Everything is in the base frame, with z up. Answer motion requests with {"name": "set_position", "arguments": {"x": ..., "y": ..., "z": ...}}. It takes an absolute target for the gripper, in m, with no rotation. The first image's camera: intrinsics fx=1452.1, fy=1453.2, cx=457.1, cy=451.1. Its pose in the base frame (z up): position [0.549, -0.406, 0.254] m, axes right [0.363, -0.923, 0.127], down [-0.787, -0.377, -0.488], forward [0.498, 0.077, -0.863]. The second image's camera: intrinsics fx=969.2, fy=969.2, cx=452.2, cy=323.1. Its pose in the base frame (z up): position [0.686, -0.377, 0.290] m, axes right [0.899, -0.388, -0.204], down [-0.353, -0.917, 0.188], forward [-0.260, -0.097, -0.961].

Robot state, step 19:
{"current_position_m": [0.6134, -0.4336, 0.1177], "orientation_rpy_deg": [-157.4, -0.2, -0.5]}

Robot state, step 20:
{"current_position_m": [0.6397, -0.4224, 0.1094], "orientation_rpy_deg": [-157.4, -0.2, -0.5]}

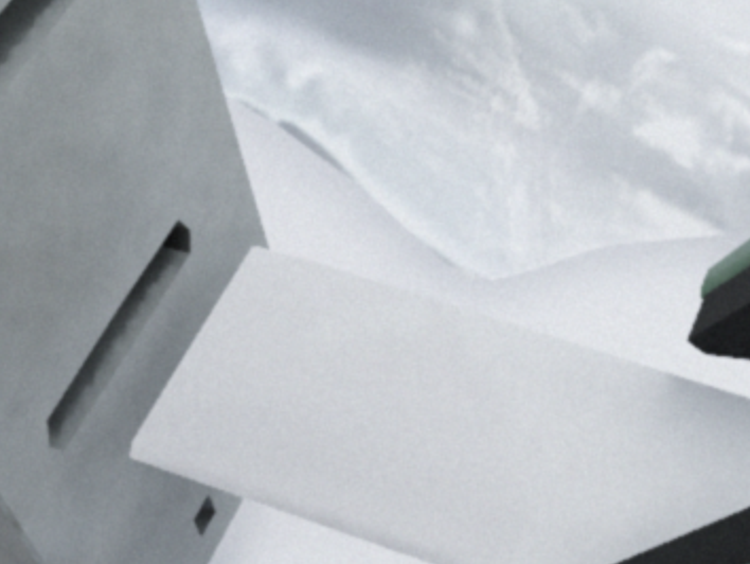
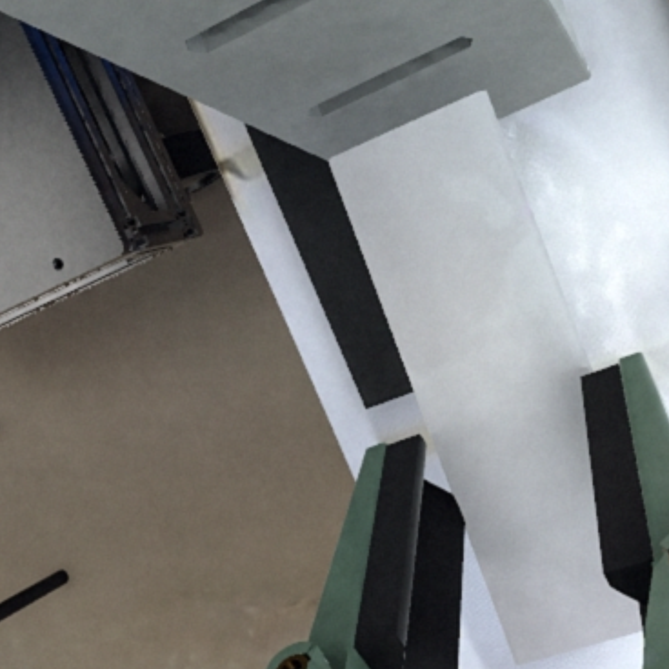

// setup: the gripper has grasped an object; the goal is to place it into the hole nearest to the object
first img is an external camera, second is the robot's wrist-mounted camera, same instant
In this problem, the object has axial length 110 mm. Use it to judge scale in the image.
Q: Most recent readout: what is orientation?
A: [-157.4, -0.2, -0.5]
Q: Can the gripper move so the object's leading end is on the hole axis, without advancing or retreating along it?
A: {"name": "set_position", "arguments": {"x": 0.6396, "y": -0.4226, "z": 0.1086}}
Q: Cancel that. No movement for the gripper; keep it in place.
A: {"name": "set_position", "arguments": {"x": 0.6397, "y": -0.4224, "z": 0.1094}}
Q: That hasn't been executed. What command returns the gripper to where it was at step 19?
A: {"name": "set_position", "arguments": {"x": 0.6134, "y": -0.4336, "z": 0.1177}}
